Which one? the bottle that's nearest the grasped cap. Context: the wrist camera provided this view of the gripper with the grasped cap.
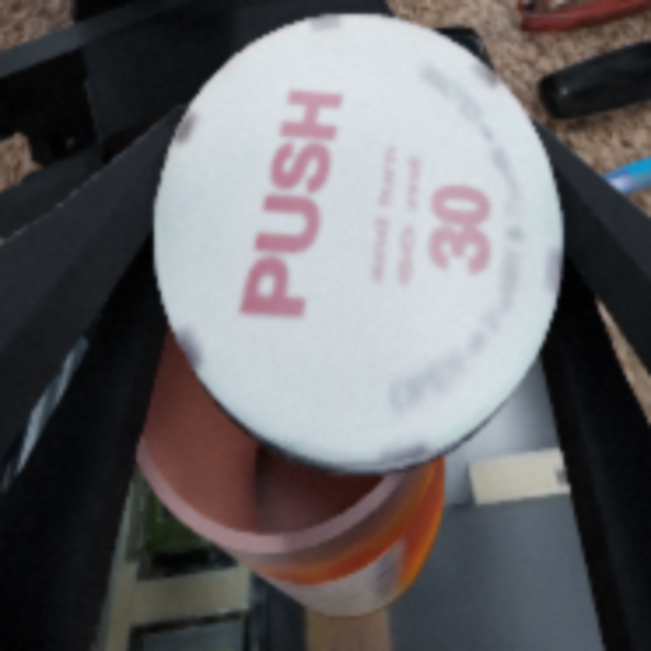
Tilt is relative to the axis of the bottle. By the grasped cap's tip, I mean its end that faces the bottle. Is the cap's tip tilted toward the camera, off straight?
No.
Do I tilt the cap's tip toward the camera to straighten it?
Yes.
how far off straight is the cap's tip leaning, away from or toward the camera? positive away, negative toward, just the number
+13°
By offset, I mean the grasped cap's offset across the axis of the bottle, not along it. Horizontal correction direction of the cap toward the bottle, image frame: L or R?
L
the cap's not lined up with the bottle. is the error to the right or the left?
to the right
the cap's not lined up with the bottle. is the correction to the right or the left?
to the left
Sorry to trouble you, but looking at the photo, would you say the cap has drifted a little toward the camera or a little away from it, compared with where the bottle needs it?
away
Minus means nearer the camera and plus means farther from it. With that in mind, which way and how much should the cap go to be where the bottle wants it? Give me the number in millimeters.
-5.9 mm
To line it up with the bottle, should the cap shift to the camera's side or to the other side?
the camera's side
